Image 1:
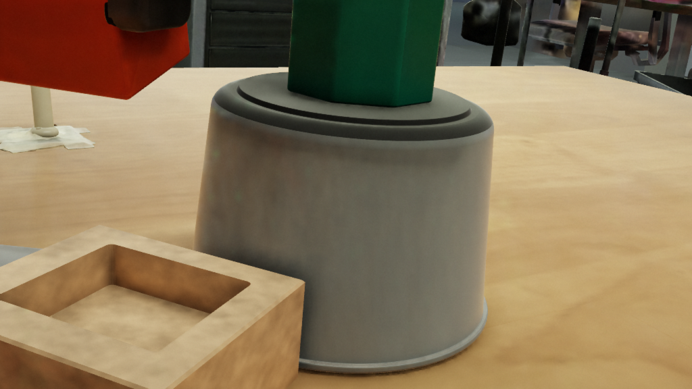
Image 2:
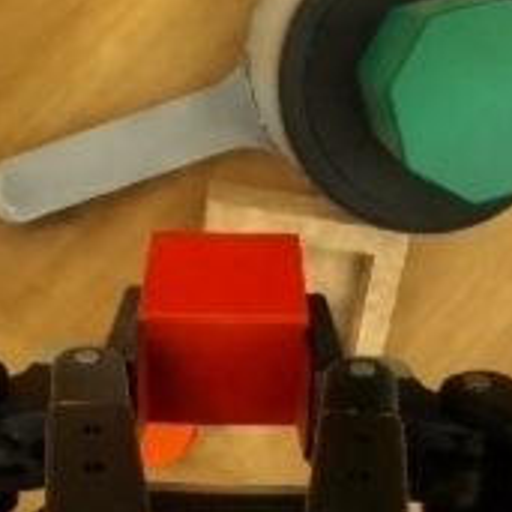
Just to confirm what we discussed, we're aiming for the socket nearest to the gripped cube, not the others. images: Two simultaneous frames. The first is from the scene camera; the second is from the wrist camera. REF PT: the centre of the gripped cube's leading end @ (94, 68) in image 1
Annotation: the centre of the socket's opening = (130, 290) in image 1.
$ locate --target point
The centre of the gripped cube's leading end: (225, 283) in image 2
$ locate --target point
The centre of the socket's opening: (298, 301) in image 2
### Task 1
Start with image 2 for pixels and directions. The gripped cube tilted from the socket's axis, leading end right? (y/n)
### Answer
Yes

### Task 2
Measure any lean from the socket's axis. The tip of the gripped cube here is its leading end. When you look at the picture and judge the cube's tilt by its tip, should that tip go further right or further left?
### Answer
The tip should go further left.

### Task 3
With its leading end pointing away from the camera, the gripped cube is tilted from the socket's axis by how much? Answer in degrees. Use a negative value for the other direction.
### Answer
-13

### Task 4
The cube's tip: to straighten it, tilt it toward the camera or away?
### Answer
Away, by 13°.
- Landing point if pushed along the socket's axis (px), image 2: (225, 232)

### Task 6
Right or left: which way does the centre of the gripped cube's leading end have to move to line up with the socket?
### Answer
Right

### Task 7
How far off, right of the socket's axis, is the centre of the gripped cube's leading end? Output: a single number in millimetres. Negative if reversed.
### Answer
-17.9
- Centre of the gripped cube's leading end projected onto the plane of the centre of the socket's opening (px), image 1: (97, 238)

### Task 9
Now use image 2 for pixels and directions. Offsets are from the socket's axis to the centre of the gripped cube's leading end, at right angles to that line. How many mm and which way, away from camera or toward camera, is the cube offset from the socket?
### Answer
22.9 mm toward the camera.

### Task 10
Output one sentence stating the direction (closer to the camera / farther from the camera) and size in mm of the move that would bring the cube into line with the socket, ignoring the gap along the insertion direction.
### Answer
Move it 22.9 mm farther from the camera.
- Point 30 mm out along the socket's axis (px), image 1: (130, 150)
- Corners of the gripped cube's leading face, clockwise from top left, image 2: (150, 227), (301, 230), (294, 334), (154, 332)
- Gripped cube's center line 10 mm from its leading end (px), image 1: (88, 23)
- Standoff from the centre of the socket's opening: 40.7 mm

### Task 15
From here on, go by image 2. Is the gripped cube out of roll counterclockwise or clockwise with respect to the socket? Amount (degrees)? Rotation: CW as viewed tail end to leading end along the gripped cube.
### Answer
8° counterclockwise

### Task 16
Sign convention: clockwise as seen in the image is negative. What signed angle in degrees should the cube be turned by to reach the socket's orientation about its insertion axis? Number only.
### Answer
-8

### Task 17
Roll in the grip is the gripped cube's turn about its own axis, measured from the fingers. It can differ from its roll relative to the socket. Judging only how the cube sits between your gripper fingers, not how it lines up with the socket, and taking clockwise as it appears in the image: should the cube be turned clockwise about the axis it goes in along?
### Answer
Yes

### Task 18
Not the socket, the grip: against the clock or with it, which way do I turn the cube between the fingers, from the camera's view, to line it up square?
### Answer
with
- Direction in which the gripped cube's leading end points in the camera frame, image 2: [-0.10, -0.44, 0.89]
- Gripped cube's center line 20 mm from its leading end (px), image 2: (224, 336)
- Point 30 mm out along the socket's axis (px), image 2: (307, 345)

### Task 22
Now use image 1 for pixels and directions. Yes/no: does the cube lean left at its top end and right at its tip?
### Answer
yes

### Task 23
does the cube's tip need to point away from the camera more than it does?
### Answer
no

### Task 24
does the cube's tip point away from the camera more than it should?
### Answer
yes

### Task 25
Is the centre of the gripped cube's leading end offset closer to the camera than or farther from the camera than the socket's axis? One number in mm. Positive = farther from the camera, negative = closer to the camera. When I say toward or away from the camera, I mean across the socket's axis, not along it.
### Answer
+28.3

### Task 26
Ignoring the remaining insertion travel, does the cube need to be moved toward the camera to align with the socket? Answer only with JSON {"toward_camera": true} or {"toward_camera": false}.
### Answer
{"toward_camera": true}
